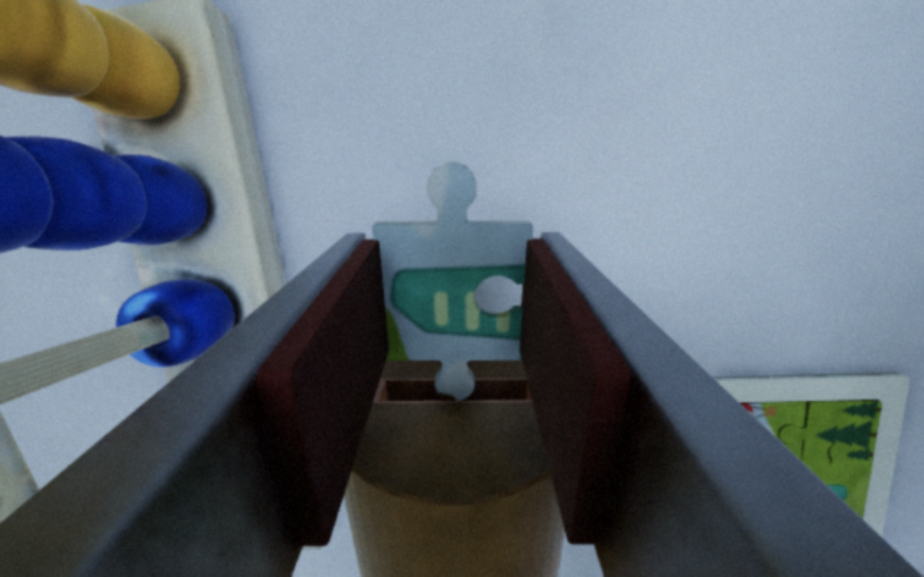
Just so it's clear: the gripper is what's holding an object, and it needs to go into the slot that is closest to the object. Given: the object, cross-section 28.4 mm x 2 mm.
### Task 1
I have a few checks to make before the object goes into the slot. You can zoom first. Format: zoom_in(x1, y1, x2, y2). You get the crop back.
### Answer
zoom_in(290, 150, 670, 530)
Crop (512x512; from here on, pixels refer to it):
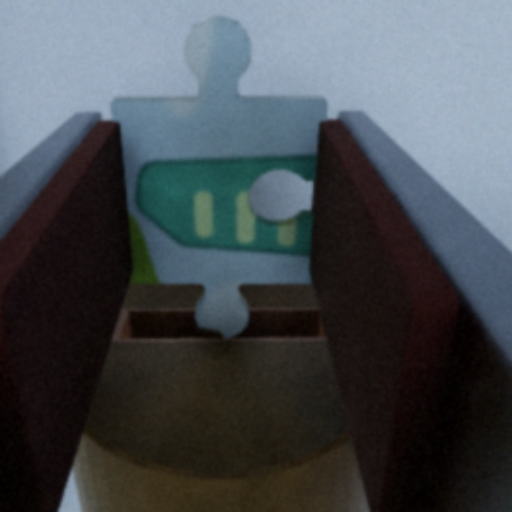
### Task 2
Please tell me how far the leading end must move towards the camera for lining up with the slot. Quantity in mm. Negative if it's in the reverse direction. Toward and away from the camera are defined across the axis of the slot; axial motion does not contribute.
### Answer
-3.3
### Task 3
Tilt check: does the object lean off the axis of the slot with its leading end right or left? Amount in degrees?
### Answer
Left, 1°
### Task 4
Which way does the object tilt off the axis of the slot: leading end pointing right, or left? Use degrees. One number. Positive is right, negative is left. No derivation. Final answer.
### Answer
-1
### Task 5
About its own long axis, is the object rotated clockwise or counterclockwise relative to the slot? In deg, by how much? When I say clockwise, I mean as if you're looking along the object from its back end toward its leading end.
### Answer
0°
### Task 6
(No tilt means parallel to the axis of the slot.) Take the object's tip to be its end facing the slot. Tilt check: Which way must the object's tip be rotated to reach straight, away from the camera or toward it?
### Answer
The tip must be rotated 2° away from the camera.
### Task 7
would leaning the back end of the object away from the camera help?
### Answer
no
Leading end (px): [222, 334]
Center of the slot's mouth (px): [223, 323]
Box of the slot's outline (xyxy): [119, 309, 326, 338]
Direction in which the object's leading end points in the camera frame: [0.00, 0.92, 0.40]
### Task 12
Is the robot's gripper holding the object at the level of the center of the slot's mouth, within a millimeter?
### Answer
Yes
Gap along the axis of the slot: 0.6 mm
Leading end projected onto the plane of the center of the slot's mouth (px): [222, 337]
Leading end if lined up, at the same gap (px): [223, 321]
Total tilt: 2°
